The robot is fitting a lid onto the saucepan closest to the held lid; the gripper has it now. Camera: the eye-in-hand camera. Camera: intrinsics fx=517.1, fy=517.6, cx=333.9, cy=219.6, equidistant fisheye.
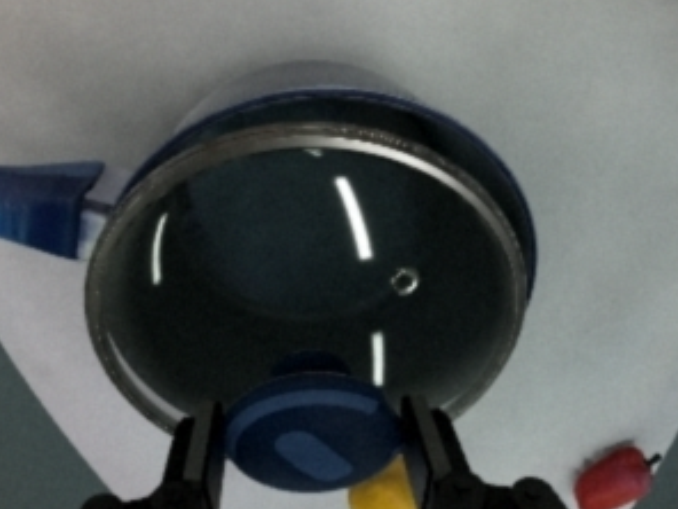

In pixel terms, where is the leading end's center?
(306, 335)

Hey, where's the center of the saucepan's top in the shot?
(323, 313)

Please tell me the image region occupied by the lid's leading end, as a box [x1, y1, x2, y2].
[87, 120, 520, 458]

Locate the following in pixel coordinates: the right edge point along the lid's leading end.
(518, 309)

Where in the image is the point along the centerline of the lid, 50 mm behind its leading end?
(313, 441)

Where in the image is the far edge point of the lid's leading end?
(323, 458)

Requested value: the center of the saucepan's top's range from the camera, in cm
19.7 cm

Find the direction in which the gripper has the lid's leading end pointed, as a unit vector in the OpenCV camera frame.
[-0.08, -0.50, 0.86]

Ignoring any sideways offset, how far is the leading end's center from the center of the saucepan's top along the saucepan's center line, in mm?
2.4 mm

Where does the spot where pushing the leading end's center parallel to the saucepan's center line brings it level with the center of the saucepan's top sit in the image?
(306, 331)

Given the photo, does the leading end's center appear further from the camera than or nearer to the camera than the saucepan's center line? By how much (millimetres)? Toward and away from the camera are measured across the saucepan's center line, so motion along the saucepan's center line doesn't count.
Further, 8.5 mm

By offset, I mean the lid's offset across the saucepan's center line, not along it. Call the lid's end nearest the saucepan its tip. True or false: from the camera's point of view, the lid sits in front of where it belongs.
False
